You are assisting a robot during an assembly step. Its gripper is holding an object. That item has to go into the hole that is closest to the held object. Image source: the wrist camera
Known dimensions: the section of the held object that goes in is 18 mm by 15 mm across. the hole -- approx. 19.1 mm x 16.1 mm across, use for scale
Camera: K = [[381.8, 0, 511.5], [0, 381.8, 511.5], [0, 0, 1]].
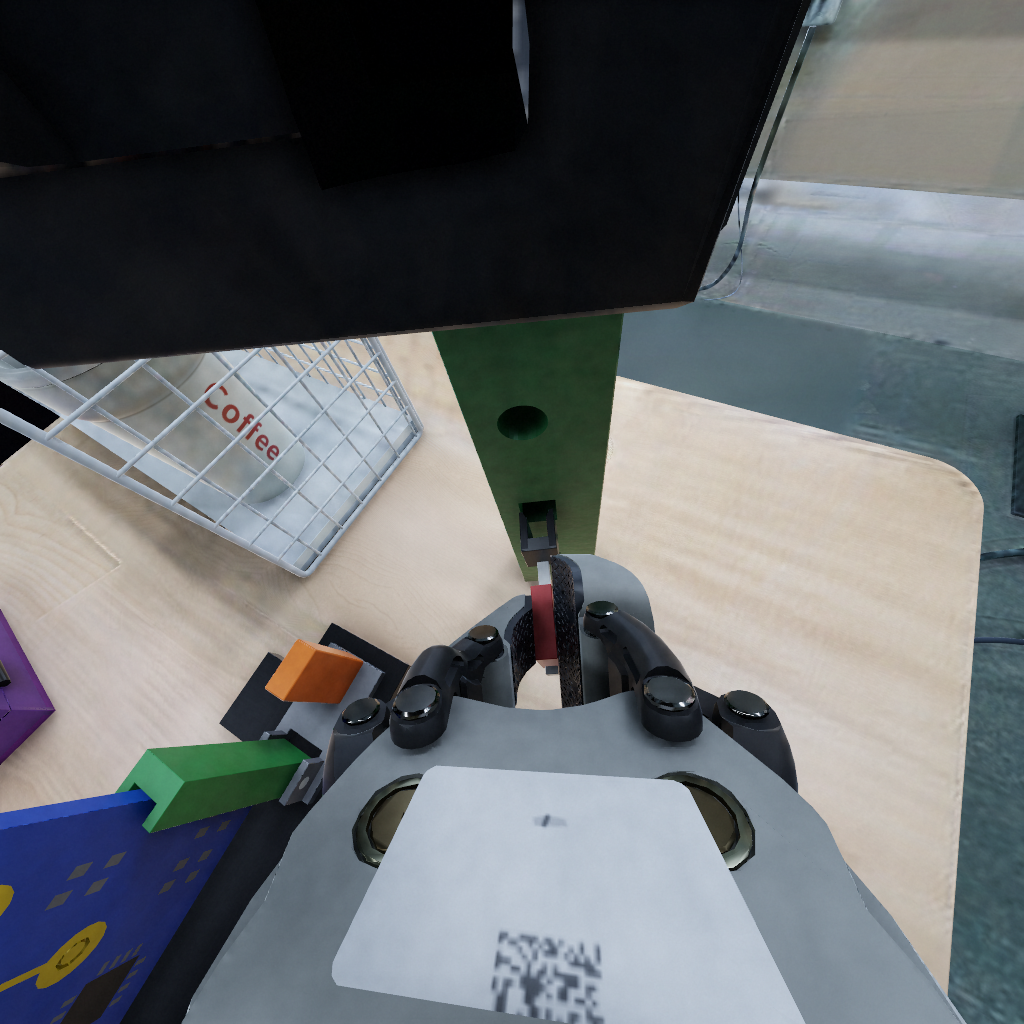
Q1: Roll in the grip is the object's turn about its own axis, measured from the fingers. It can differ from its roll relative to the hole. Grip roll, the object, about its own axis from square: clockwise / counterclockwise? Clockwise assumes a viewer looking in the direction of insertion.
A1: counterclockwise
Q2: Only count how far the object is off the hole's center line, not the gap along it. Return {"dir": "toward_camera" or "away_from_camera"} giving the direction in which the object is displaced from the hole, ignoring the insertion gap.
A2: {"dir": "away_from_camera"}
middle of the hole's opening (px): [538, 511]
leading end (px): [538, 519]
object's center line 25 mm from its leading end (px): [542, 571]
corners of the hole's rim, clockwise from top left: [517, 503], [555, 499], [557, 519], [523, 523]
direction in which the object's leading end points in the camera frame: [-0.04, -0.87, 0.49]
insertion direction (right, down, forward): [-0.03, -0.88, 0.48]
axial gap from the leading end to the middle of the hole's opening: 2.0 mm
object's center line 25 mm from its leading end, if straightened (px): [542, 571]
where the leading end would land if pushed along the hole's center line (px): [538, 515]
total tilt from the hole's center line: 1°
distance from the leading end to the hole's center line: 3.6 mm
